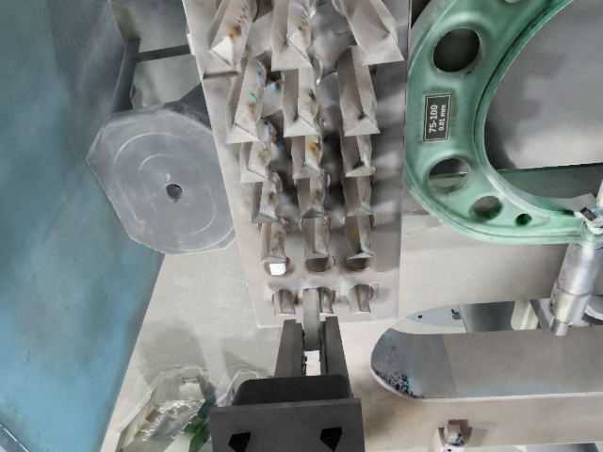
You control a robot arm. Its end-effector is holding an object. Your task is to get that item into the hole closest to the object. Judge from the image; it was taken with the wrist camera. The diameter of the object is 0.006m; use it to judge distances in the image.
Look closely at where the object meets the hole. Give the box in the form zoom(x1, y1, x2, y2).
zoom(220, 230, 390, 400)
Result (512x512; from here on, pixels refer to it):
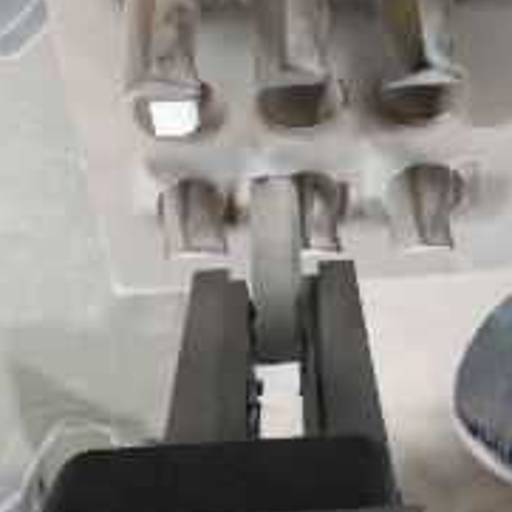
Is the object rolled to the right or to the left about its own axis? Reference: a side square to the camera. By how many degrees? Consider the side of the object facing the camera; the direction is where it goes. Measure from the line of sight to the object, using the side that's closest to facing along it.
Left, 4°
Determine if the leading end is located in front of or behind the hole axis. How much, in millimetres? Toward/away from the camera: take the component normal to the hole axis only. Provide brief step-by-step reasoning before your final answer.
Leading end at [274, 188], hole at [300, 101]
Gap along the axis ≈ 14.4 mm
Pushed straight in, it lands at [273, 112]
Its miss has a component of 10.7 px away from the viewer
Scale that way ≈ 5.27 px/mm
Offset = 10.7 / 5.27 = 2.0 mm
=> Behind, 2.0 mm
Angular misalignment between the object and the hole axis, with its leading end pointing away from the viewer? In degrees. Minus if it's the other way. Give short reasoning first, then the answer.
Leading end at [274, 188]
20 mm back along its center line: [279, 325]
If it were straight, that would be at [274, 309]
The difference has a component of 18.3 px away from the viewer
At about 5.27 px/mm, that's 18.3 / 5.27 = 3.5 mm
Its rear end leans asin(3.5 / 20) = 10° that way, so its leading end points toward the viewer
=> -10
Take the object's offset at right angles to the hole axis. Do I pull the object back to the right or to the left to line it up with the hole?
right
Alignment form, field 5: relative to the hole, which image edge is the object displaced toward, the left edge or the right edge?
Left edge
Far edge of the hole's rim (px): [300, 132]
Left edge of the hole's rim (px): [256, 101]
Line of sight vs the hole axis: 43°
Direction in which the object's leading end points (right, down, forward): [-0.02, -0.75, 0.66]
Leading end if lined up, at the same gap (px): [302, 176]
